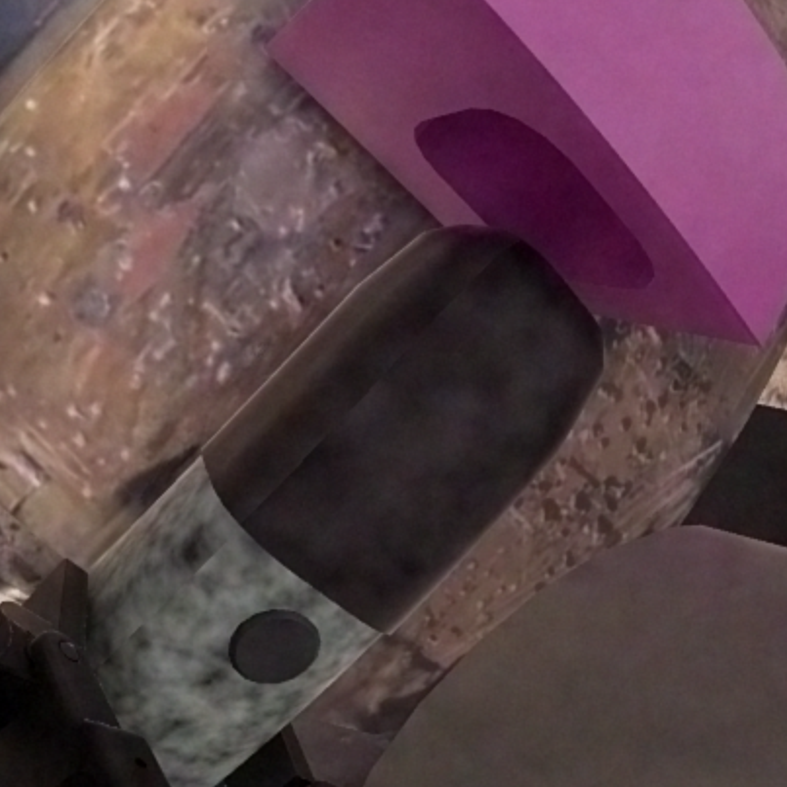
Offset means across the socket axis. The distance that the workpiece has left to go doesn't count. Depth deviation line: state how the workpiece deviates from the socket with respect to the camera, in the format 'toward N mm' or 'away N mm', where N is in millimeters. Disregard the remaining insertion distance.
away 11.5 mm
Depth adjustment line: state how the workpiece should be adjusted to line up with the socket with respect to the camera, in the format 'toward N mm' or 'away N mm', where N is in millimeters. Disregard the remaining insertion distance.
toward 11.5 mm
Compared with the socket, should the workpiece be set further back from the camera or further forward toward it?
Further forward
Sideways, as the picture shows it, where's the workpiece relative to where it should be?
Too far right
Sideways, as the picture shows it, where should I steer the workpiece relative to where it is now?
Further left
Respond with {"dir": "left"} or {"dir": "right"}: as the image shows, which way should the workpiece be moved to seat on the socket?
{"dir": "left"}
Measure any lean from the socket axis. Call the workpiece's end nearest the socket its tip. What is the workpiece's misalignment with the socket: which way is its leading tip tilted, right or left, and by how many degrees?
Right, 4 degrees
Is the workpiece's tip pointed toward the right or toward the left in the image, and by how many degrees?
Toward the right, 4°
